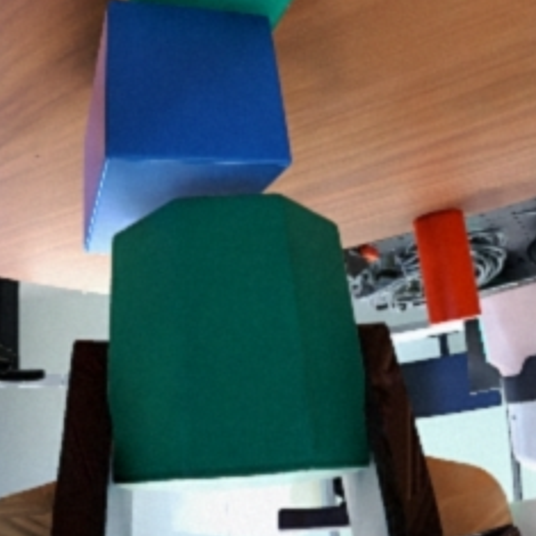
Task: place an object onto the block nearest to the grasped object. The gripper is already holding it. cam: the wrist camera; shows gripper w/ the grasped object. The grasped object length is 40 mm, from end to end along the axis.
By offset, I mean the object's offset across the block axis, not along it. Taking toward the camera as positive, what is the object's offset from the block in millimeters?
8.5 mm
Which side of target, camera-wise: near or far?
Near.
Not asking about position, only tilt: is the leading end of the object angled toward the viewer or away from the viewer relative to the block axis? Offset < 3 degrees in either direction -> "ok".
away
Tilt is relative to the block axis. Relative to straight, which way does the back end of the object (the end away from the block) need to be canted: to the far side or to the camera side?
Far side
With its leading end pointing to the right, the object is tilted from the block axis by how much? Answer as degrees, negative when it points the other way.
1
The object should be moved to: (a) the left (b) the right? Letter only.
a
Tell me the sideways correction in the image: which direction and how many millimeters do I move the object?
Left, 10.5 mm
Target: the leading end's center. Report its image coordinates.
(225, 250)
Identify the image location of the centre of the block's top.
(165, 220)
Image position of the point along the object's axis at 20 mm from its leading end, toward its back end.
(233, 360)
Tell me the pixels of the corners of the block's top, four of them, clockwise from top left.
(103, 156), (296, 164), (201, 254), (82, 254)
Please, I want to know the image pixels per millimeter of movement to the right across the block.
5.1
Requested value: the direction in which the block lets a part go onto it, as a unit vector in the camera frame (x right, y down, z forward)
[-0.08, -0.91, 0.42]
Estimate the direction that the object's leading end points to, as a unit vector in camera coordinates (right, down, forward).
[-0.06, -0.78, 0.62]
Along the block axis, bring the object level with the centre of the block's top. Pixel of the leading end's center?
(221, 203)
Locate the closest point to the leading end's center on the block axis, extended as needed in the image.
(167, 263)
